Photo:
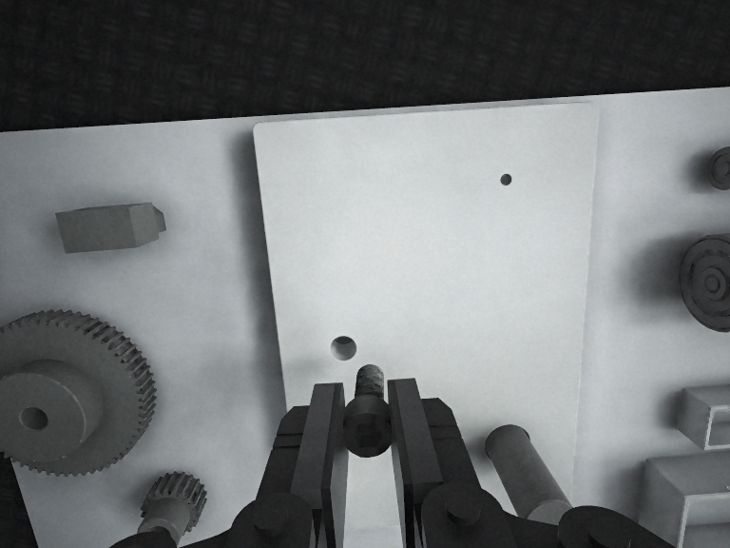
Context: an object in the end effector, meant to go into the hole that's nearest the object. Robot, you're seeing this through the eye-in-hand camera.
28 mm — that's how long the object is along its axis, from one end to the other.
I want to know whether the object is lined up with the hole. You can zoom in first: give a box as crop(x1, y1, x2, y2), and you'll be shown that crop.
crop(260, 310, 420, 470)
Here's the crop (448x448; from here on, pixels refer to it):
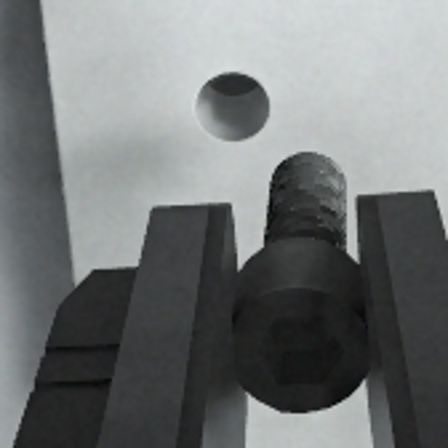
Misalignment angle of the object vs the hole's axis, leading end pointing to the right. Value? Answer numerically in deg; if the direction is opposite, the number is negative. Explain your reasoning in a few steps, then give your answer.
Leading end at (308, 184)
20 mm back along its center line: (302, 296)
If it were straight, that would be at (318, 292)
The difference has a component of 16.1 px to the left
At about 11.21 px/mm, that's 16.1 / 11.21 = 1.4 mm
Its rear end leans asin(1.4 / 20) = 4° that way, so its leading end points to the right
Final answer: 4
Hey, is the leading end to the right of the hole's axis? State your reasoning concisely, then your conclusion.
Leading end at (308, 184), hole at (232, 107)
Gap along the axis ≈ 20.8 mm
Pushed straight in, it lands at (300, 102)
Its miss has a component of 68.5 px to the right
Scale that way ≈ 8.21 px/mm
Offset = 68.5 / 8.21 = 8.3 mm
Final answer: Yes
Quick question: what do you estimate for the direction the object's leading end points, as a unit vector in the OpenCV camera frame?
[0.04, -0.27, 0.96]
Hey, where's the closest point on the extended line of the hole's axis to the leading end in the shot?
(228, 191)
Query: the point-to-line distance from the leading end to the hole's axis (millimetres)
8.3
